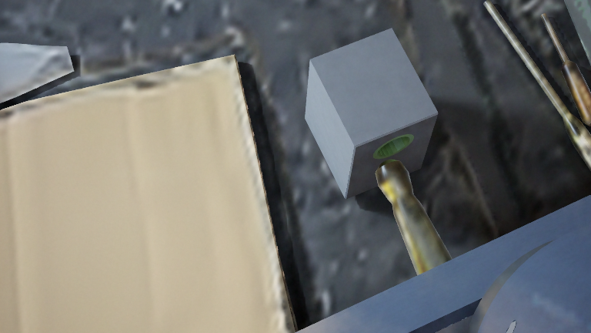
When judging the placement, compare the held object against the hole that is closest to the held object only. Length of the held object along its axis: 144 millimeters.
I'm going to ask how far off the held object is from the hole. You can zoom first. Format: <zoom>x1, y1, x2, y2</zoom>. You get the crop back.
<zoom>300, 110, 480, 290</zoom>
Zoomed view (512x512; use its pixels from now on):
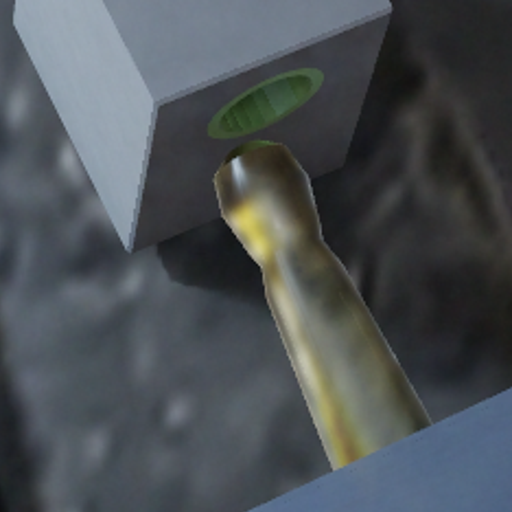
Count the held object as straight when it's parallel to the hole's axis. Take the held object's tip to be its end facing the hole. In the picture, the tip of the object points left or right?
right
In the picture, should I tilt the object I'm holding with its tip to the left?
Yes
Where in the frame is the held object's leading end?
(244, 148)
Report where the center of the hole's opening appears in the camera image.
(265, 104)
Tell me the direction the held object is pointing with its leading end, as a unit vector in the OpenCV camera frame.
[-0.37, -0.88, 0.31]
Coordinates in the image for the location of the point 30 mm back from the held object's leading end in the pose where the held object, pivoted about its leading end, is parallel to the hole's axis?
(358, 369)
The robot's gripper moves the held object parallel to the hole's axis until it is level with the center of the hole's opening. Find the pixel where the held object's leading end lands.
(229, 119)
